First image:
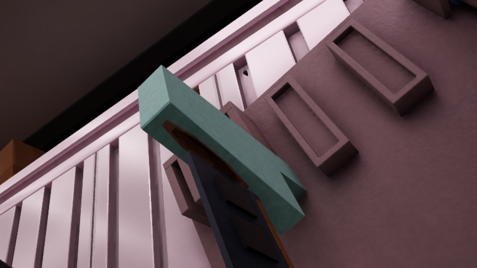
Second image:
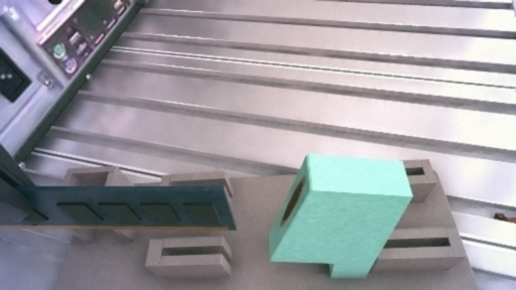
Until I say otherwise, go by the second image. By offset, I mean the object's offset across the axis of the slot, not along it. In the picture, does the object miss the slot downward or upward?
It misses downward in the picture.

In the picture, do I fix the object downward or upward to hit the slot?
Fix it upward in the picture.

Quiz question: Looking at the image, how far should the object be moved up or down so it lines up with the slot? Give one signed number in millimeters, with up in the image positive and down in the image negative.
+2.9 mm

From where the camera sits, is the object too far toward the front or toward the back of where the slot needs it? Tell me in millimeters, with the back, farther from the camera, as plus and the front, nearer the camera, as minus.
-6.6 mm

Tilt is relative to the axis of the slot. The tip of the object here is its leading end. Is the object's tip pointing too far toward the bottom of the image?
No

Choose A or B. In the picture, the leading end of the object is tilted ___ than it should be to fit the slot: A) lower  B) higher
B

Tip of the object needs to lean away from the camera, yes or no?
Yes

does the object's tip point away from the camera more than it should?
no

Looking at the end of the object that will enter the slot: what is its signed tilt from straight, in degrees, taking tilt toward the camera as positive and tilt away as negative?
12°
